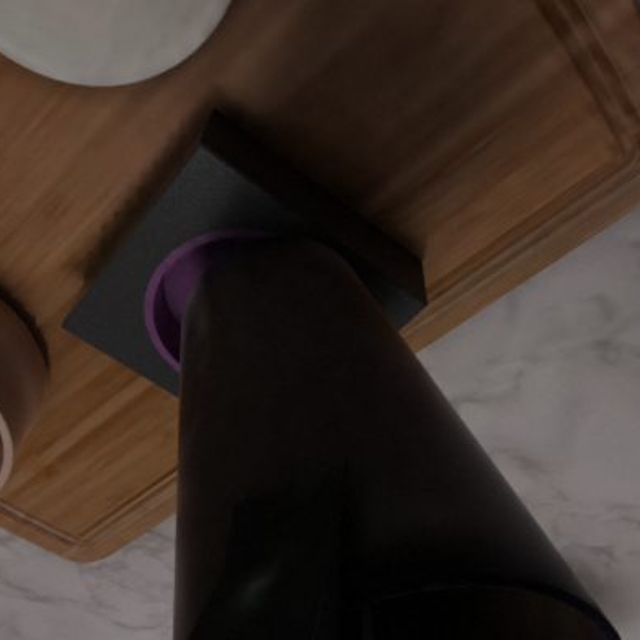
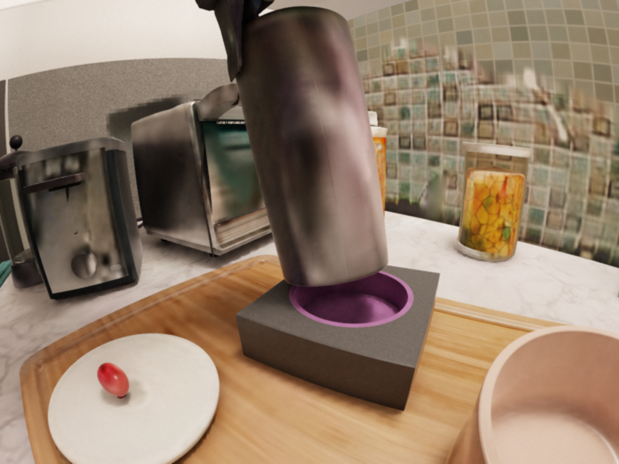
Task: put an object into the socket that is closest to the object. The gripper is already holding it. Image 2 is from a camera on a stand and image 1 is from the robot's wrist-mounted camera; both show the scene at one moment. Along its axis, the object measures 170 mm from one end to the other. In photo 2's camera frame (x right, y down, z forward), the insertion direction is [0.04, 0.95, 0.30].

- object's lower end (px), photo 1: (272, 319)
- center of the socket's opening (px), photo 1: (242, 317)
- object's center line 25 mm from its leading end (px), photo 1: (283, 353)
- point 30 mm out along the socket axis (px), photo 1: (232, 365)
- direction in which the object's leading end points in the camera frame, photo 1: [-0.14, -0.44, 0.88]
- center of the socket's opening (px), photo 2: (351, 291)
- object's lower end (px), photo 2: (336, 271)
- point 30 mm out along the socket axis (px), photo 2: (352, 249)
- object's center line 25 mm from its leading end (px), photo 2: (329, 235)
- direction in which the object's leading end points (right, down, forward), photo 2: [0.18, 0.98, 0.08]
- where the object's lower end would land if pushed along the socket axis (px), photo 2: (336, 283)
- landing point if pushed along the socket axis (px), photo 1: (274, 304)
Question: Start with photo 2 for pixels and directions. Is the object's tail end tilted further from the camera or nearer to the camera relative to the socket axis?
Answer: further
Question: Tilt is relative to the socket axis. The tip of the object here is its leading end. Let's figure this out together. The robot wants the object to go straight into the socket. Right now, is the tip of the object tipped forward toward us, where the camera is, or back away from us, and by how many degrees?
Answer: Forward toward us, 11.7 degrees.
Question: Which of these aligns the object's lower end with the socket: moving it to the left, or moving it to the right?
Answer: right
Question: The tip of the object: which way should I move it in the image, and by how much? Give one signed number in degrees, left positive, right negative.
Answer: 10.0°
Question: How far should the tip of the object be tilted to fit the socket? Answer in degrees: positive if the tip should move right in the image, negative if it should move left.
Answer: -10.0°
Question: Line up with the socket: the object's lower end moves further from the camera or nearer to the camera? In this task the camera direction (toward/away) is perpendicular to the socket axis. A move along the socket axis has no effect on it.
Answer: nearer
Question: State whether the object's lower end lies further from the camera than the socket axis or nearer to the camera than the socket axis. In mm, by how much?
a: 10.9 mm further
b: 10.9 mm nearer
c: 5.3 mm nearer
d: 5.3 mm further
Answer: a
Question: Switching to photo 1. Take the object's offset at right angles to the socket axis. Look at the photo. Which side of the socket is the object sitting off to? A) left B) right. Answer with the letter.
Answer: B
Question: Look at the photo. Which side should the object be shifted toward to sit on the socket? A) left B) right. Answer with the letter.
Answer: A
